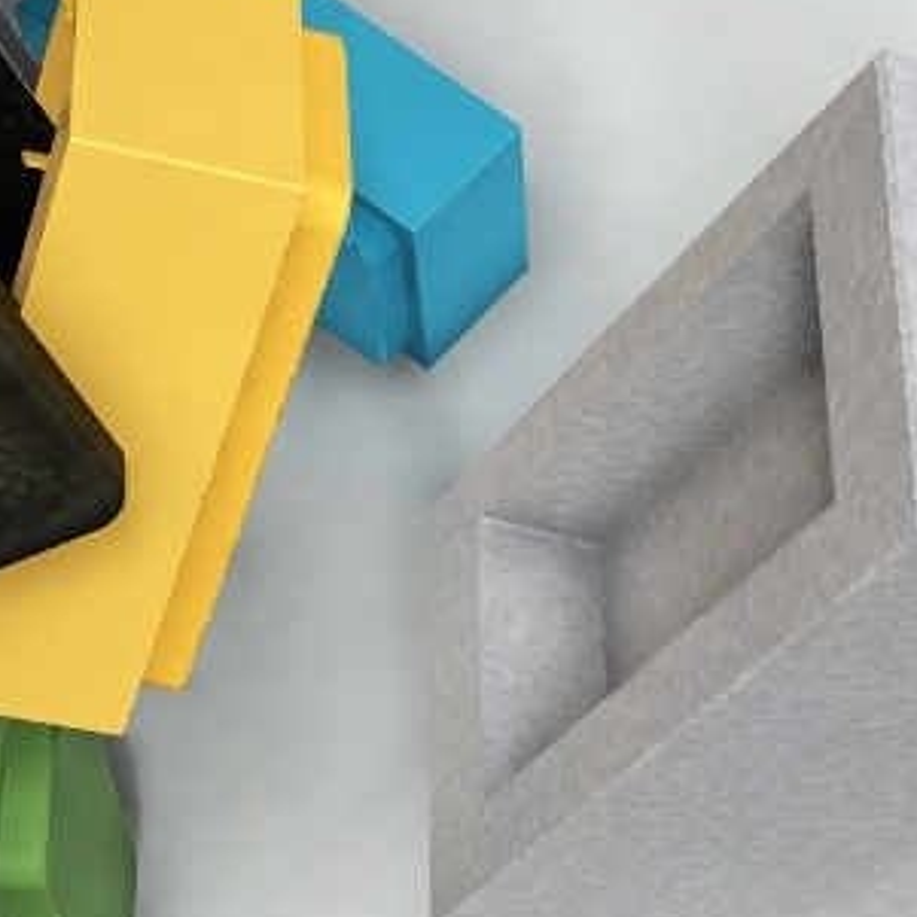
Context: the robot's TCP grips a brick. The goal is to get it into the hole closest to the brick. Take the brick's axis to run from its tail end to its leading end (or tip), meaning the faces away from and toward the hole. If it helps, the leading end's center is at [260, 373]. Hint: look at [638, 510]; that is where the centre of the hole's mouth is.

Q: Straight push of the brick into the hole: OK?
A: Not yet. Tilt the brick's tail end 3° toward the top of the picture and 10° nearer to the camera, pivoting on its leading end. Roll it 17° clockwise, as seen from its tail end. Move the brick 0.004 m toward the bottom of the picture and 0.002 m nearer to the camera. Then guide it straight in.
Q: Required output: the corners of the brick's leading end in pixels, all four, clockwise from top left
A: [345, 22], [354, 207], [180, 707], [182, 512]
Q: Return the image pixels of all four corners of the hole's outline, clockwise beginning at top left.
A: [478, 516], [810, 186], [834, 501], [483, 803]
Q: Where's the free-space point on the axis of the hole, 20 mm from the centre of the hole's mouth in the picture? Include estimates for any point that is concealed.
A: [446, 461]
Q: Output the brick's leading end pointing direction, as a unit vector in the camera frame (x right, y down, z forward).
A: [0.95, 0.18, 0.27]
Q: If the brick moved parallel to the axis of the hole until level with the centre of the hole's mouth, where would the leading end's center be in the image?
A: [639, 470]
